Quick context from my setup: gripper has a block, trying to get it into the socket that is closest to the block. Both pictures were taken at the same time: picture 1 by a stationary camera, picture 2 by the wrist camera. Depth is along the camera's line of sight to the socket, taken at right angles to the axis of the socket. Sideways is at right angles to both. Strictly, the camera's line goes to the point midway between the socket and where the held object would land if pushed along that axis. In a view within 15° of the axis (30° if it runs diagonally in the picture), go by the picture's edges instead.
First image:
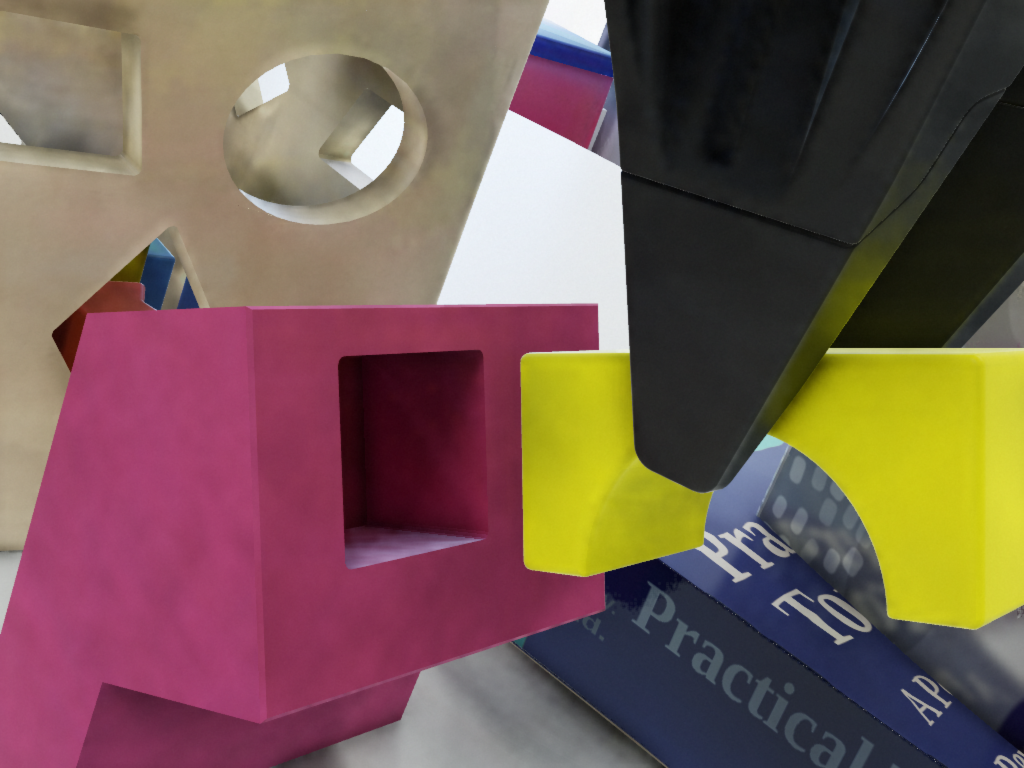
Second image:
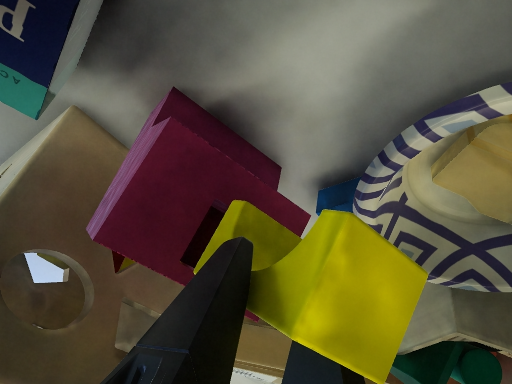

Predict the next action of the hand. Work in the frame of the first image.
Move the block 0.14 cm toward the bottom of the picture and 0.50 cm to the near side. Then guide it straight in.
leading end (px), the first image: (585, 452)
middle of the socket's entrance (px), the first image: (418, 453)
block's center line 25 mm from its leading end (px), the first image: (745, 463)
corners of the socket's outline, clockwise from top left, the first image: (337, 356), (483, 349), (488, 538), (344, 570)
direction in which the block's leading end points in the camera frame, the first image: [-0.77, -0.02, 0.63]
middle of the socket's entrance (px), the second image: (227, 247)
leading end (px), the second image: (245, 254)
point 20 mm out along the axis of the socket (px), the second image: (248, 255)
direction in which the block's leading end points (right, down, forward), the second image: [-0.47, -0.03, 0.88]
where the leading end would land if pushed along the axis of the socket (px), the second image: (216, 243)
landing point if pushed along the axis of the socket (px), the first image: (441, 445)

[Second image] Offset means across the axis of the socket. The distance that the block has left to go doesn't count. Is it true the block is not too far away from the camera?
Yes

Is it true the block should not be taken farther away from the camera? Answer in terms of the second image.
No
